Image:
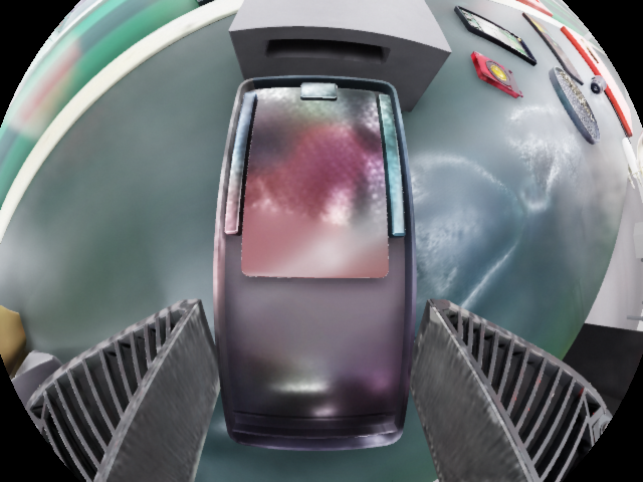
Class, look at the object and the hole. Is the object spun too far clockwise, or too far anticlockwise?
anticlockwise

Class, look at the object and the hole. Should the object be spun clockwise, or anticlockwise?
clockwise

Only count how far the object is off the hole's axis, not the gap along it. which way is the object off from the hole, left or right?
left

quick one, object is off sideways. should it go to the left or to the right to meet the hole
to the right

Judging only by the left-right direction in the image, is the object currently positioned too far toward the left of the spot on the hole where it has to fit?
Yes

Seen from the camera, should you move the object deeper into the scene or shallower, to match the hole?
Deeper
